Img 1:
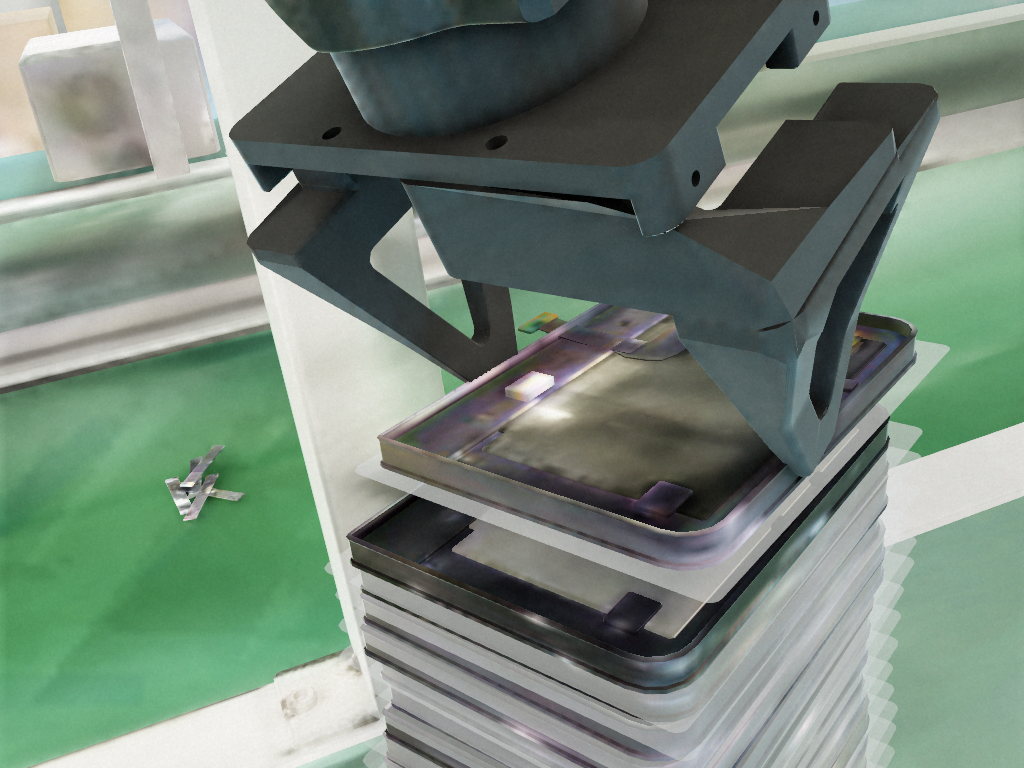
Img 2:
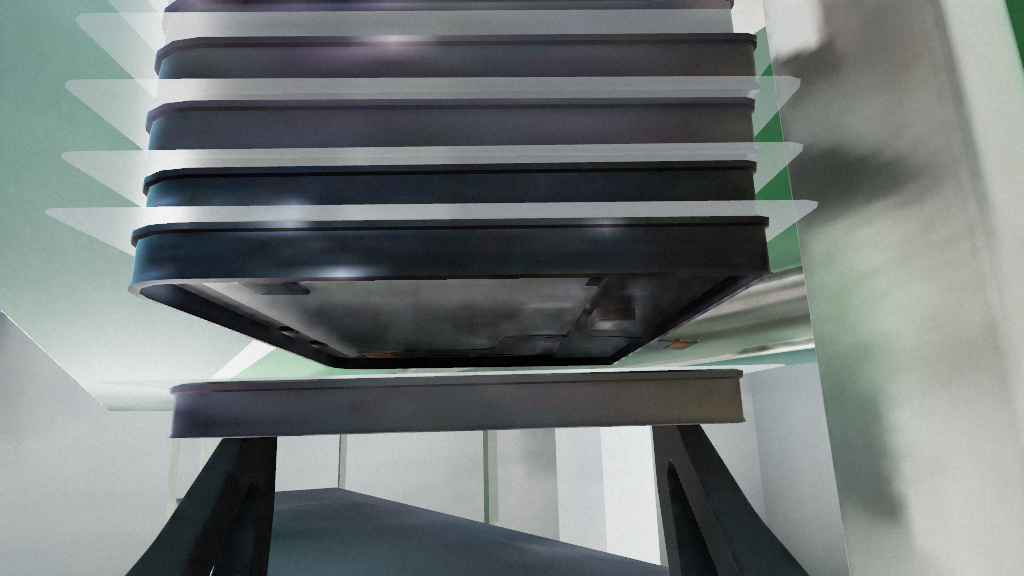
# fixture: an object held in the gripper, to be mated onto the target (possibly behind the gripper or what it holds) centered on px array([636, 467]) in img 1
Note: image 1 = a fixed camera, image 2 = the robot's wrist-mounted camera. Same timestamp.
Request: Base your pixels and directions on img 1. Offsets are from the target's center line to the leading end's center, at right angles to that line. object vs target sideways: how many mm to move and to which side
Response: 8.4 mm, left
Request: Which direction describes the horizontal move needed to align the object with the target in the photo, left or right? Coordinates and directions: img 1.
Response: Left
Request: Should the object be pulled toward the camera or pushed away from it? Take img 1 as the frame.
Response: pulled
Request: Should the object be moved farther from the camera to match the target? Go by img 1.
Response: No
